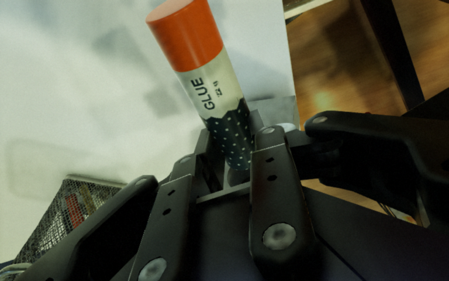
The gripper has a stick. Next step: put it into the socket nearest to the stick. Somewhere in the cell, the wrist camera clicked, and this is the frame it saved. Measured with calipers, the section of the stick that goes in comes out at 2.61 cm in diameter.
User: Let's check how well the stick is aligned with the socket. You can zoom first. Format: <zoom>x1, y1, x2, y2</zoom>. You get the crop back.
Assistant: <zoom>110, 0, 360, 250</zoom>
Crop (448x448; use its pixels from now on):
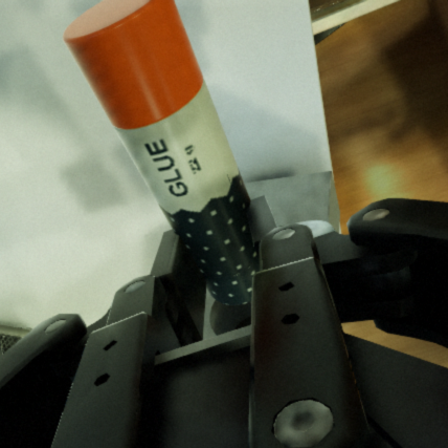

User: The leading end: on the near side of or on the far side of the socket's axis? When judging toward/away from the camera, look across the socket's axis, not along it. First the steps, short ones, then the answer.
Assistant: Leading end at x=241, y=276, socket at x=245, y=310
Gap along the axis ≈ 24.5 mm
Pushed straight in, it lands at x=259, y=314
Its miss has a component of 9.2 px to the near side
Scale that way ≈ 1.98 px/mm
Offset = 9.2 / 1.98 = 4.6 mm
=> Near side

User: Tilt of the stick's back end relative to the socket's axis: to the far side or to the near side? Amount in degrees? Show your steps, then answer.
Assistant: If it were straight, the stick would be seen about 43° from end-on
It's seen about 43° from end-on
Its back end leans 43 - 43 = 0°
=> 0°

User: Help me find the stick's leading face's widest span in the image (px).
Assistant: 71

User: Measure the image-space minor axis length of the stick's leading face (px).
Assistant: 52

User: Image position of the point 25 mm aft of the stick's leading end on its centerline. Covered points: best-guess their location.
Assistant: x=217, y=229

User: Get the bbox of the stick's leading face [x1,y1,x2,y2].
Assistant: [208, 249, 276, 306]

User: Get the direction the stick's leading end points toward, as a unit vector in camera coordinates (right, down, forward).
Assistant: [0.36, 0.65, 0.66]
